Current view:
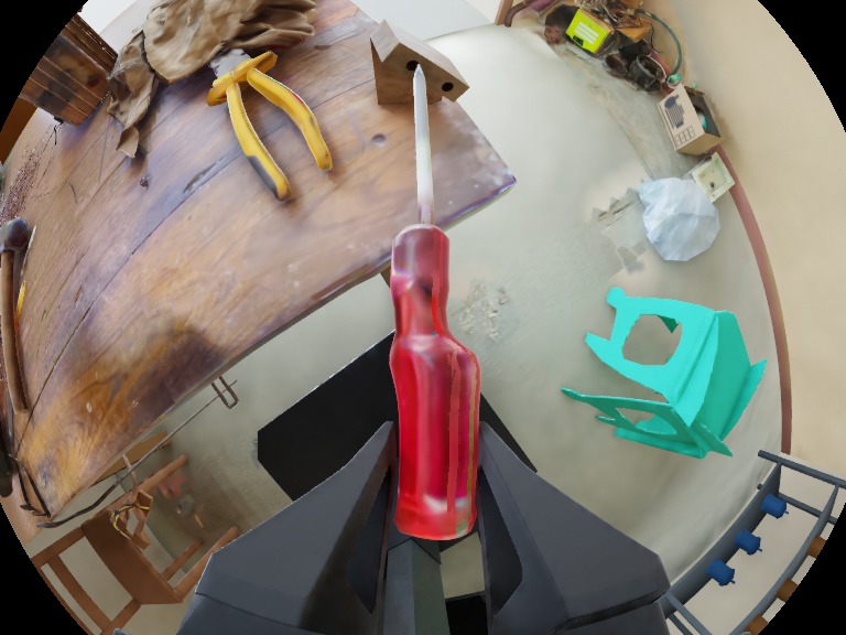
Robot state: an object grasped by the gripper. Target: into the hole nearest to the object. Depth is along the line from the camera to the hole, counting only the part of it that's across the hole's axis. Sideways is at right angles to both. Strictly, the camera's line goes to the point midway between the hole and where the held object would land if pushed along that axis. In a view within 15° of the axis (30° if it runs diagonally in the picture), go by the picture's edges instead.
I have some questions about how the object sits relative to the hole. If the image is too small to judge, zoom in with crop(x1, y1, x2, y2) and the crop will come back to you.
crop(360, 0, 480, 120)
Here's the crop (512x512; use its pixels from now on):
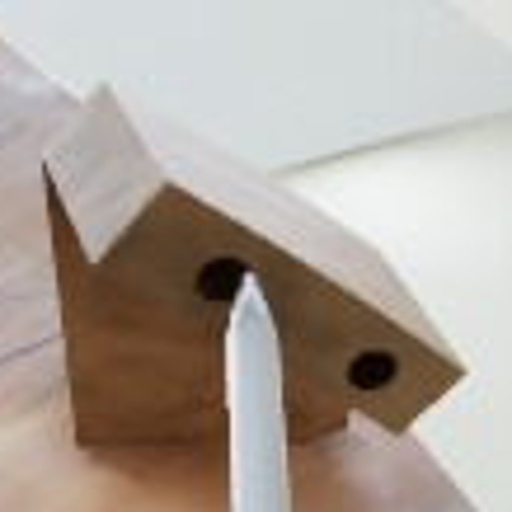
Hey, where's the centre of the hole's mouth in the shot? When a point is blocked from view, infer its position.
[223, 280]
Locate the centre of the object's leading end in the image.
[248, 280]
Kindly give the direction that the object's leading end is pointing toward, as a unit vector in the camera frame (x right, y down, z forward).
[-0.02, -0.99, 0.15]
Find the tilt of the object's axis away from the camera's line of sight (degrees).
36°
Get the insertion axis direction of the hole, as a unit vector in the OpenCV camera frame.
[-0.27, -0.93, 0.25]
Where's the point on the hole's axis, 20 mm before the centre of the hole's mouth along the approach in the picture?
[268, 360]
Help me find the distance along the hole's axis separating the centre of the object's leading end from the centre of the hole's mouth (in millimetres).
1.8 mm
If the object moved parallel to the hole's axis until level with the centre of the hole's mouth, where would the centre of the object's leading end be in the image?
[244, 273]
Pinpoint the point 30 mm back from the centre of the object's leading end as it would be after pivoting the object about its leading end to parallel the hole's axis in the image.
[324, 408]
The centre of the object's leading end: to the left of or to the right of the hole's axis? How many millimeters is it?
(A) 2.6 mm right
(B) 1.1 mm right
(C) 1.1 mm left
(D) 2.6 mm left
A
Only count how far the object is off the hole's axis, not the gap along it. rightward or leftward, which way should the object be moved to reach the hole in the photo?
leftward
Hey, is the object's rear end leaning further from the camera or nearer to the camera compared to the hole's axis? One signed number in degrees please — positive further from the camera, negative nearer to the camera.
1
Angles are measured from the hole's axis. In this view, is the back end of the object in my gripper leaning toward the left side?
Yes
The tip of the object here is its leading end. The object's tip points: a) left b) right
b
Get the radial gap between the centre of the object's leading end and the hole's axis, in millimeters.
2.7 mm
